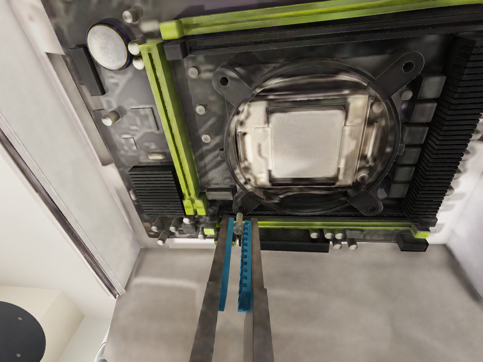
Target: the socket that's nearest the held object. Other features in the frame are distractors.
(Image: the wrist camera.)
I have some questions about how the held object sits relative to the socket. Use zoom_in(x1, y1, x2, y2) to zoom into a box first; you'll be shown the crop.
zoom_in(190, 180, 290, 280)
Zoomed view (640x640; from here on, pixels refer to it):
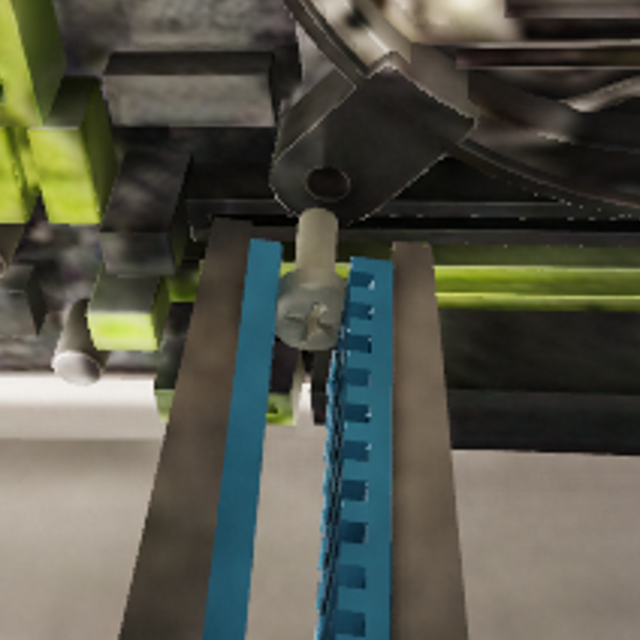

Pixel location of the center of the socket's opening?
[327, 184]

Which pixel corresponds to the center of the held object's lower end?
[317, 220]

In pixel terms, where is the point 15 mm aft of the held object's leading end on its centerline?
[311, 321]

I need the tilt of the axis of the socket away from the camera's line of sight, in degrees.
42°

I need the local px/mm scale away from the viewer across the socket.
7.4

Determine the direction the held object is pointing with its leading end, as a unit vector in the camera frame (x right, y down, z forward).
[0.04, -0.51, 0.86]

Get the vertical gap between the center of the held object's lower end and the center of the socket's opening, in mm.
2.1 mm

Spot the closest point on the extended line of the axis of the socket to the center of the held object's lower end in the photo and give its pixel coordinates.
[324, 198]

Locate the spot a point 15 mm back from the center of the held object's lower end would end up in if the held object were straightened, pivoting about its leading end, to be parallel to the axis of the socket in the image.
[297, 331]

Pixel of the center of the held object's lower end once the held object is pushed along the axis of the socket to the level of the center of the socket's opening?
[320, 207]

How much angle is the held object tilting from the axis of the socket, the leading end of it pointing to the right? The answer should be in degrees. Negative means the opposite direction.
-4

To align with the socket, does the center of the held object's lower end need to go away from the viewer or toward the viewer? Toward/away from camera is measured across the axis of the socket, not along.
Toward

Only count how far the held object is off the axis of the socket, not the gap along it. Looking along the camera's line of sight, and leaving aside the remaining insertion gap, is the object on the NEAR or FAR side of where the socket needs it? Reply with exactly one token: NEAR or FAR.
FAR

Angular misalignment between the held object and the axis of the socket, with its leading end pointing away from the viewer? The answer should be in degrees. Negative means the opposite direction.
6

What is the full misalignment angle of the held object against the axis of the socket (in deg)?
7°
